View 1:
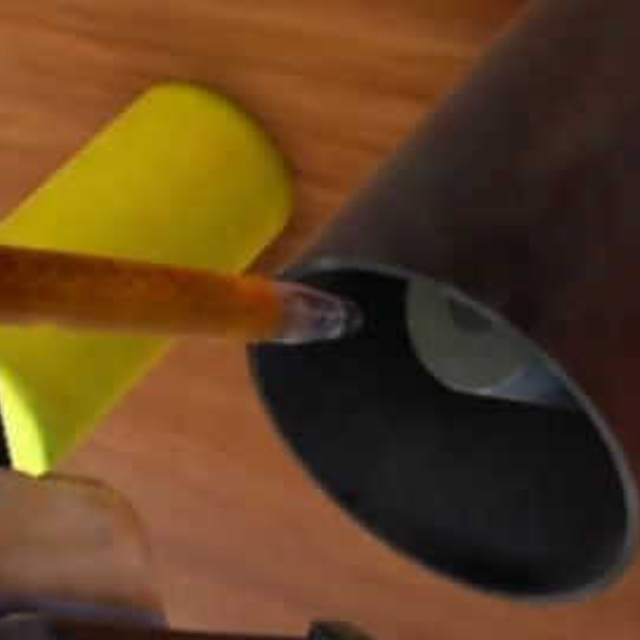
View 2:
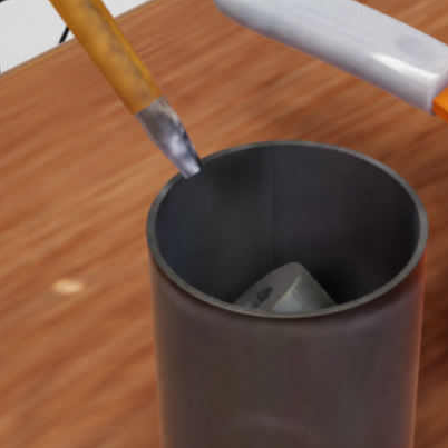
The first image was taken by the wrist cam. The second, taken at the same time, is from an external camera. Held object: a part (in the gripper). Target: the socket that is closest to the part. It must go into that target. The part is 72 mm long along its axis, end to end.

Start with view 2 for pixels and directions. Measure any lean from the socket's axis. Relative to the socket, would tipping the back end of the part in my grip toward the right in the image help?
No
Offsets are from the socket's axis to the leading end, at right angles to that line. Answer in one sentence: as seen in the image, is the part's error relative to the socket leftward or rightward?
Its error is rightward.
